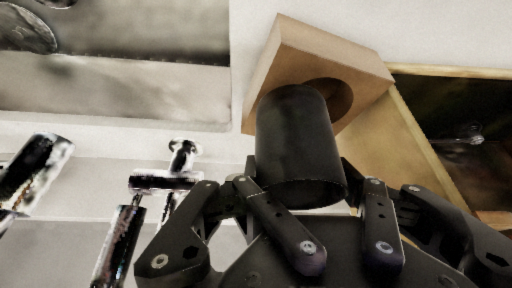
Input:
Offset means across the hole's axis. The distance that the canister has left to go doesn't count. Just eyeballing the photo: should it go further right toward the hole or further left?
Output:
It should go further right.

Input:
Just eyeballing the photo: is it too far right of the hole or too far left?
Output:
It's too far left.

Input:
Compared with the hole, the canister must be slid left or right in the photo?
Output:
Right
